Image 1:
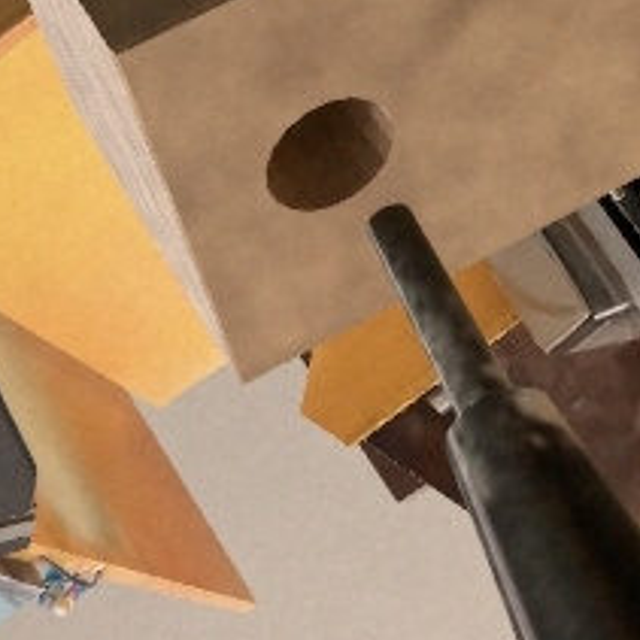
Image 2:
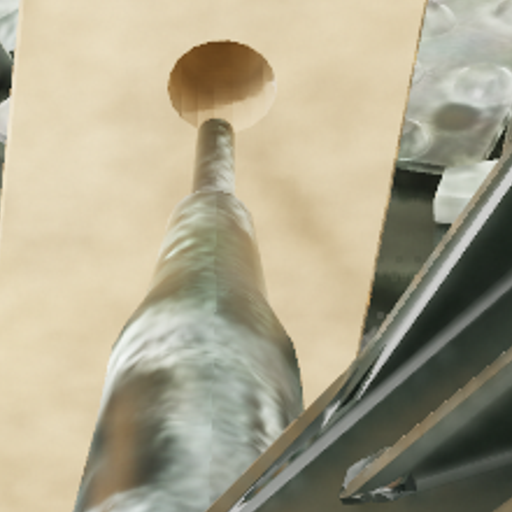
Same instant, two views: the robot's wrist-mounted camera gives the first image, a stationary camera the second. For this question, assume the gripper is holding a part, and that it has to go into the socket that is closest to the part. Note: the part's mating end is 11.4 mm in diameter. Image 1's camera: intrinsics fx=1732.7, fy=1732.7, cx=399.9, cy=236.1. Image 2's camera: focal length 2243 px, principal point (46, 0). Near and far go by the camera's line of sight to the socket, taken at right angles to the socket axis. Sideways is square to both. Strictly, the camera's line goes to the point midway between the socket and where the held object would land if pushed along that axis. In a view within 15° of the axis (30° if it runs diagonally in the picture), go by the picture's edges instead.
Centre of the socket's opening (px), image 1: (330, 155)
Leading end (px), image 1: (389, 221)
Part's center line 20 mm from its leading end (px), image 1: (482, 395)
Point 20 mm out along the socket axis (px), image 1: (437, 301)
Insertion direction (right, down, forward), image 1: [-0.47, -0.63, 0.62]
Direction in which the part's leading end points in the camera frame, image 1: [-0.38, -0.71, 0.60]
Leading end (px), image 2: (215, 135)
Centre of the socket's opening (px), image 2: (222, 87)
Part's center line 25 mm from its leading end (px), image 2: (211, 237)
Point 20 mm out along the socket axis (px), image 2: (224, 179)
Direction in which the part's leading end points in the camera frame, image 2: [0.09, -0.37, 0.92]
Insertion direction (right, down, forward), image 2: [0.06, -0.48, 0.88]
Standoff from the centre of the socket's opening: 9.4 mm
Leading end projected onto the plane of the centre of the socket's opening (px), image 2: (215, 93)
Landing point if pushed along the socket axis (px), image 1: (341, 156)
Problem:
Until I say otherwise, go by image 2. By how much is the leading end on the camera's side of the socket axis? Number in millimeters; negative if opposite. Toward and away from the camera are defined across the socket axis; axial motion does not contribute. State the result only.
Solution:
-0.8
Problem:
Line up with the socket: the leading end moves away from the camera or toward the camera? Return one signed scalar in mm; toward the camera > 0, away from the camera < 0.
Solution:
0.8
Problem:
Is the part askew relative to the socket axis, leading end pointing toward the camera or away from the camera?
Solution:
Away
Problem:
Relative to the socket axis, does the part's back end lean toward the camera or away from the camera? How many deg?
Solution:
7° toward
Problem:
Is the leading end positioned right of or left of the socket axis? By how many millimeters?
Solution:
0.8 mm left
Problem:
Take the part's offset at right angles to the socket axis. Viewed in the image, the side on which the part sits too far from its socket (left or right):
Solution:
Left
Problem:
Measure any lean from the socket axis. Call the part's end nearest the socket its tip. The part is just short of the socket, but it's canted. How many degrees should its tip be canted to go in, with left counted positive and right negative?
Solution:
+2°
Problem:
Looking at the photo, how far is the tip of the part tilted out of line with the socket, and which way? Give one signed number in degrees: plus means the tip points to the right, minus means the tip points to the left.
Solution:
2°
